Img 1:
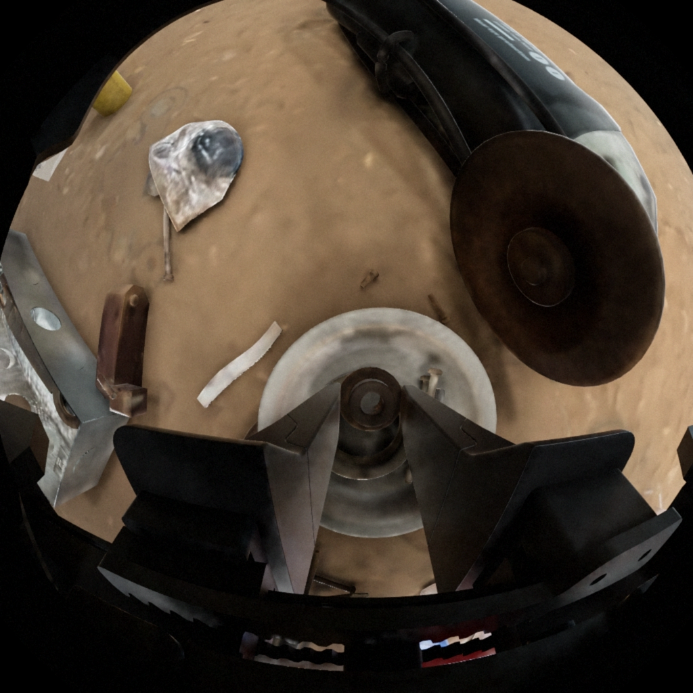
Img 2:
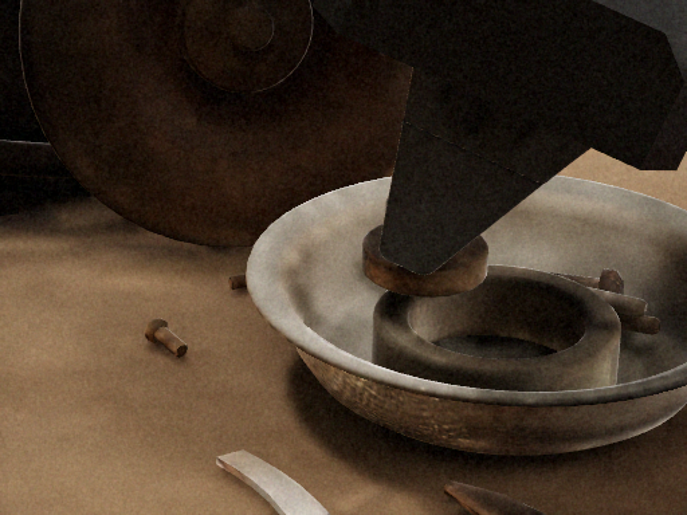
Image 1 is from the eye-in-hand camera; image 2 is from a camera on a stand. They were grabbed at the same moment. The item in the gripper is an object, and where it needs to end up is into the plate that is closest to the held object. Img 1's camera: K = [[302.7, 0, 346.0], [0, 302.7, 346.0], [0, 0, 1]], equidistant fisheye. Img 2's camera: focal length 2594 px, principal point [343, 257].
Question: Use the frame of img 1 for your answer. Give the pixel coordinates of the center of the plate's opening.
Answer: [381, 435]
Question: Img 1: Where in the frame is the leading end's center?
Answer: [369, 397]
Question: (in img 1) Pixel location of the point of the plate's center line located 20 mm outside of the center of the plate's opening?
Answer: [387, 451]
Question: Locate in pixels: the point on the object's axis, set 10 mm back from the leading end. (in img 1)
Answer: [371, 402]
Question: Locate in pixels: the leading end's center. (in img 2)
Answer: [424, 270]
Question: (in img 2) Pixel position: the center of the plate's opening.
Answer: [508, 273]
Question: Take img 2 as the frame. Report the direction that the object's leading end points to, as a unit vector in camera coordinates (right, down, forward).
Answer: [-0.04, 0.90, 0.43]
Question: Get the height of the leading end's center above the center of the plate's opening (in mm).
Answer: 1.2
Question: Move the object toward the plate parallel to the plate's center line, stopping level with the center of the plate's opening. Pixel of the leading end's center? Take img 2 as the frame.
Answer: [423, 275]
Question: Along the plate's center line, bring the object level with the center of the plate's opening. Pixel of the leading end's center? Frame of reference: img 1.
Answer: [369, 396]
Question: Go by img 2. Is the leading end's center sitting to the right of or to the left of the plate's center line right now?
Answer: left
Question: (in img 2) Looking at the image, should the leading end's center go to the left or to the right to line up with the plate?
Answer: right
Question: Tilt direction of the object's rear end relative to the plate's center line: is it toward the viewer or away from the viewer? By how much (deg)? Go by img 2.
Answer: 0 degrees
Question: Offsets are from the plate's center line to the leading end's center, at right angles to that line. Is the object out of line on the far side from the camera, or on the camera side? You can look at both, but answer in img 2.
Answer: On the camera side, 3.6 mm.
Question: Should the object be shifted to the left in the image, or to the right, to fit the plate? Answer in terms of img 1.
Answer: It should be shifted to the right.
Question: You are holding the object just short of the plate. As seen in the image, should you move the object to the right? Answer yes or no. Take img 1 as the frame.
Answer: Yes
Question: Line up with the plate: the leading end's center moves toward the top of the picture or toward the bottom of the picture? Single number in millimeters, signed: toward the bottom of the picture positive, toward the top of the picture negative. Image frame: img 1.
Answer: +16.4
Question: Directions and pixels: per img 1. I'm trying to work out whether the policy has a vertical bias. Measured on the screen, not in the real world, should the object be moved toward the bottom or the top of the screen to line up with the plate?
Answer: Bottom
